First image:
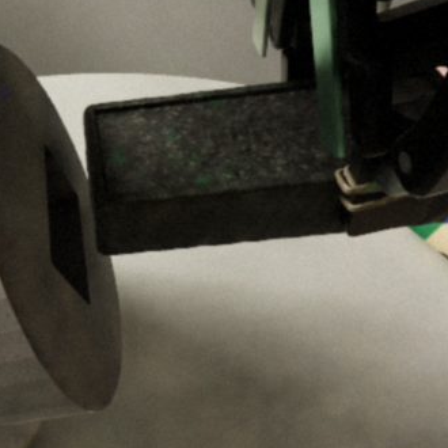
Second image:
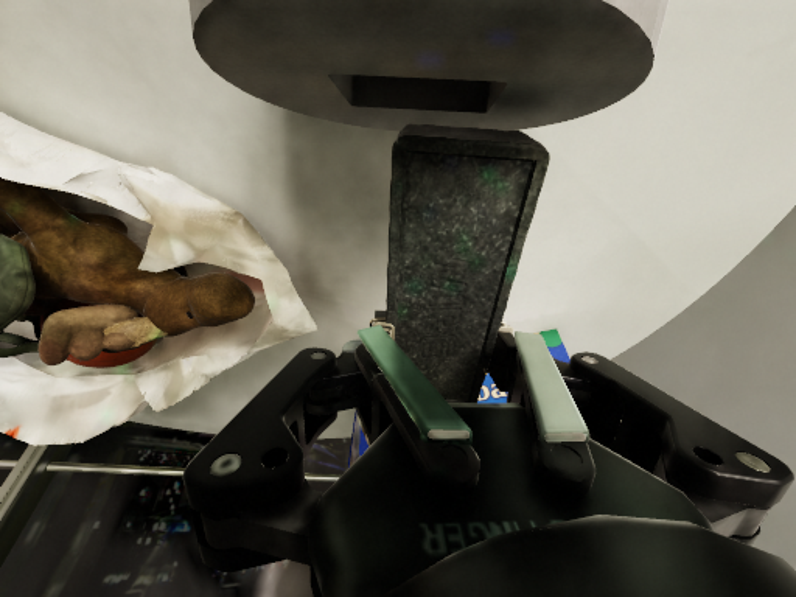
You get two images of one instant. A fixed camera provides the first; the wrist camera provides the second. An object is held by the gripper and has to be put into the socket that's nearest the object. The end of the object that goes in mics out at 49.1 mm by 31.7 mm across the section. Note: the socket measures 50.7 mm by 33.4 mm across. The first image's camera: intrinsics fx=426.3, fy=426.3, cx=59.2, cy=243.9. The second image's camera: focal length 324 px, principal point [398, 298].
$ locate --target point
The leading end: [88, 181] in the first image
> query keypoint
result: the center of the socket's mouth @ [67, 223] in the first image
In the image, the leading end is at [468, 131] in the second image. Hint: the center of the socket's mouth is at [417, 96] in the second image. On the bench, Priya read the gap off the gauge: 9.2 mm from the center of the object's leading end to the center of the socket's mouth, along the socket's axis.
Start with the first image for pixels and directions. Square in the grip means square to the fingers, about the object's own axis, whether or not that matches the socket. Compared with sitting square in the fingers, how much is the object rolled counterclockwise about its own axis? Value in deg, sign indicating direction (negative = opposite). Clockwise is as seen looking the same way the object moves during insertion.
8.0
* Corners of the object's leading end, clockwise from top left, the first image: [81, 106], [93, 202], [96, 255], [85, 165]
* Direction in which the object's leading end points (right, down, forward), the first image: [-0.99, 0.10, 0.06]
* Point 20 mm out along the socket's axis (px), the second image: [412, 162]
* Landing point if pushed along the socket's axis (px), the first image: [66, 188]
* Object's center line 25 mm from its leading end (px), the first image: [156, 173]
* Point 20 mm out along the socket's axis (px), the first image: [121, 206]
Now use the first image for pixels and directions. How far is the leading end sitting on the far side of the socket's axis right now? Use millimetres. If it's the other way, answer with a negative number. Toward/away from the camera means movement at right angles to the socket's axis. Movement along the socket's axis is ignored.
13
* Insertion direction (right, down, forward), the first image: [-0.92, 0.27, 0.30]
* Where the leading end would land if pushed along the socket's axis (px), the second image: [471, 101]
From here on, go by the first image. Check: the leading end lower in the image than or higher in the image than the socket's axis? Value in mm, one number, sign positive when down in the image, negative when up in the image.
-12
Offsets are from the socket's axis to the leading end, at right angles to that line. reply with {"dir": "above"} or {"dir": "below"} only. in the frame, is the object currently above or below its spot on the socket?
{"dir": "above"}
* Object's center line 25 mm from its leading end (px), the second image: [456, 204]
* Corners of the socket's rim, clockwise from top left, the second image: [325, 73], [509, 82], [486, 113], [351, 106]
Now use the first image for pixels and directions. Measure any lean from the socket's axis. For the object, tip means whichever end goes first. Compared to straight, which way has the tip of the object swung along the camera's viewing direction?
Toward the camera
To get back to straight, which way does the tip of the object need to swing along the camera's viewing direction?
Away from the camera
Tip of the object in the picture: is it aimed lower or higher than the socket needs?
higher
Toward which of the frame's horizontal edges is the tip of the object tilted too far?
Toward the top edge
